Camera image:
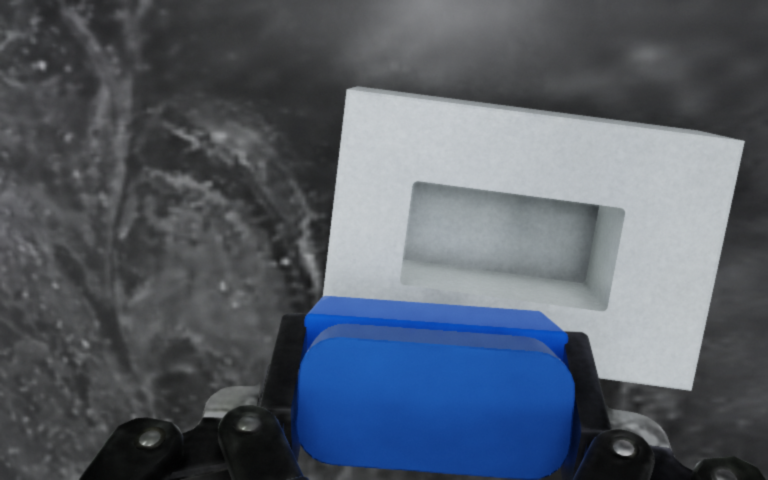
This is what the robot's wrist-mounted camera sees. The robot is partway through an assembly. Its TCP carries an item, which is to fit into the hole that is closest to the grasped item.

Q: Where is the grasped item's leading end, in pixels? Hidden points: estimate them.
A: (427, 357)
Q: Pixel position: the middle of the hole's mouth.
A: (510, 247)
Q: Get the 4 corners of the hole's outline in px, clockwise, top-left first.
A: (413, 180), (626, 208), (606, 312), (399, 284)
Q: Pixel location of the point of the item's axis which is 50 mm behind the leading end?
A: (433, 400)
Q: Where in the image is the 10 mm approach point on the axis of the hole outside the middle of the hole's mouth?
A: (514, 254)
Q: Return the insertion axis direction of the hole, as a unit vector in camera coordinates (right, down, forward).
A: [0.04, -0.20, 0.98]
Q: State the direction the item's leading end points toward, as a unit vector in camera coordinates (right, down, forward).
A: [0.03, -0.05, 1.00]
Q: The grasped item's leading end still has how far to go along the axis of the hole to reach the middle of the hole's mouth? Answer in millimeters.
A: Hard to tell from nearly end-on: probably 2 to 29 mm. A look from the side would help.
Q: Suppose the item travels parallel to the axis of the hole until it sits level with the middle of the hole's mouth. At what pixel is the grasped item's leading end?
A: (427, 331)
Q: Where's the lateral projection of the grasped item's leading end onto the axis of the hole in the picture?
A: (520, 265)
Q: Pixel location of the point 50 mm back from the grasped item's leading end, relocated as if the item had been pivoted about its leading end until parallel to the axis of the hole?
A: (429, 432)
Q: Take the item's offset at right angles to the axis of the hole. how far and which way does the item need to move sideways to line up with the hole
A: 30.5 mm right
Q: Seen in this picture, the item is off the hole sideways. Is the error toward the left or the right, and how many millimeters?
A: Toward the left, 30.5 mm
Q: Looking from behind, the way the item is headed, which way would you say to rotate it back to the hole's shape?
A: Clockwise.
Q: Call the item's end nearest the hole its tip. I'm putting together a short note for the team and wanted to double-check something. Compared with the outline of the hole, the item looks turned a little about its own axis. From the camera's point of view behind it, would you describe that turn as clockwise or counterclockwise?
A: Counterclockwise
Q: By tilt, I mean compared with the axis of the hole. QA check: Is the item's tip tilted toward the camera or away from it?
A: The tip is tilted 8.2° away from the camera.
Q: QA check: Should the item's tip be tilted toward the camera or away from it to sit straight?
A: The tip should be tilted 8.2° toward the camera.
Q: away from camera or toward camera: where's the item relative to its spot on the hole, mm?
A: away from camera, 21.2 mm
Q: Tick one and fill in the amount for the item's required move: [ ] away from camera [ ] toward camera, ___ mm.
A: Toward camera, 21.2 mm
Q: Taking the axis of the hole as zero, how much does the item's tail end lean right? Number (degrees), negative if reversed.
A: 2.8
